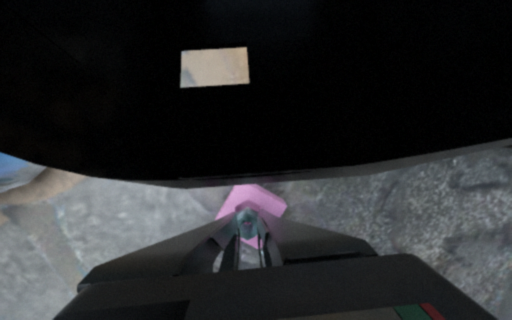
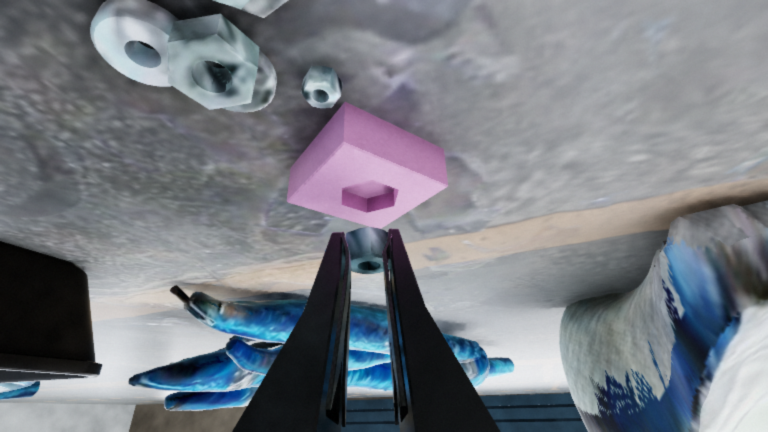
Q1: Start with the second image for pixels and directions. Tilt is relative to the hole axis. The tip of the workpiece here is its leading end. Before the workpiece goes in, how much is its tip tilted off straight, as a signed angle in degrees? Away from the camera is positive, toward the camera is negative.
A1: +3°
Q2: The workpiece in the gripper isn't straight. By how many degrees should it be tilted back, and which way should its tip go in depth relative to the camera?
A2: 3°, tip toward the camera
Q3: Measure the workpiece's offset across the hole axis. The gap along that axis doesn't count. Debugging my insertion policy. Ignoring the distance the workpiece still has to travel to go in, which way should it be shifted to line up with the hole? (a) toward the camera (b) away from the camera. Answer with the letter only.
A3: a
